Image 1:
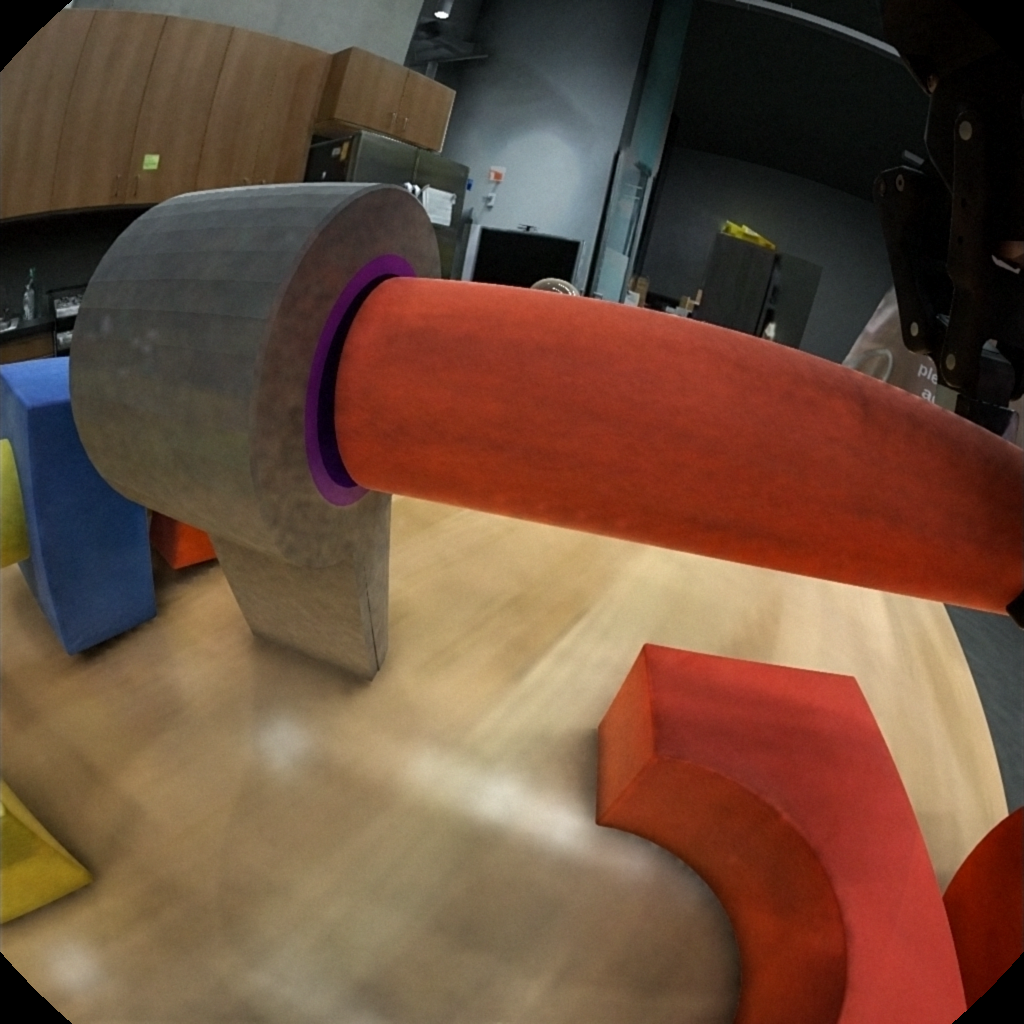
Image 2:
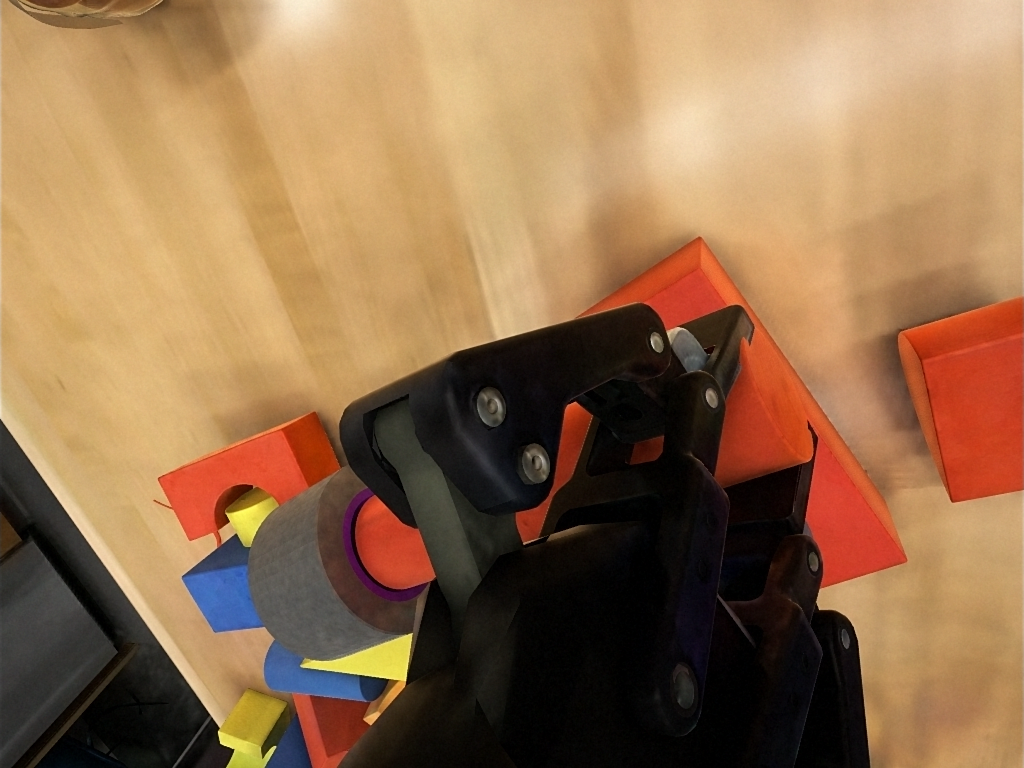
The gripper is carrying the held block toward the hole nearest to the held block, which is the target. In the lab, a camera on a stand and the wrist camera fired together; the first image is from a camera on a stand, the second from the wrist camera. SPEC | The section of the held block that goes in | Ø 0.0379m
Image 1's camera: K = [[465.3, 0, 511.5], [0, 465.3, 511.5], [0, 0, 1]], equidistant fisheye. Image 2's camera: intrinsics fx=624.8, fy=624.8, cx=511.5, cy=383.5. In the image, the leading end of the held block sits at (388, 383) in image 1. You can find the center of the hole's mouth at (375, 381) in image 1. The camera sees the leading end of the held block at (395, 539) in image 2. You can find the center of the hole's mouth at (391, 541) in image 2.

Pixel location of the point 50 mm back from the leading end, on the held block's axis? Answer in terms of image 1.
(679, 434)

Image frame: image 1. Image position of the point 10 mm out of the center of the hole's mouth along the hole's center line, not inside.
(428, 392)

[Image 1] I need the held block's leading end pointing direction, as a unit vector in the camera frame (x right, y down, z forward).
[-0.98, -0.19, 0.10]

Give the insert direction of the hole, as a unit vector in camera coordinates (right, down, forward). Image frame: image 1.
[-0.97, -0.26, 0.05]

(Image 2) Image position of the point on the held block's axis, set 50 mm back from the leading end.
(489, 503)

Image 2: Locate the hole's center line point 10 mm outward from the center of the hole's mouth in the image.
(409, 533)

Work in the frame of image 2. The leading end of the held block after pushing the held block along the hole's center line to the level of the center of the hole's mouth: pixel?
(391, 541)

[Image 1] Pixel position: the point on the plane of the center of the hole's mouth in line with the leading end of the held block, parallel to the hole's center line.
(376, 381)

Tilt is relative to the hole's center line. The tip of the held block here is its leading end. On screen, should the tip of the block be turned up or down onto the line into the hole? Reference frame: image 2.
down

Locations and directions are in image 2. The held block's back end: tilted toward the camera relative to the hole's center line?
yes
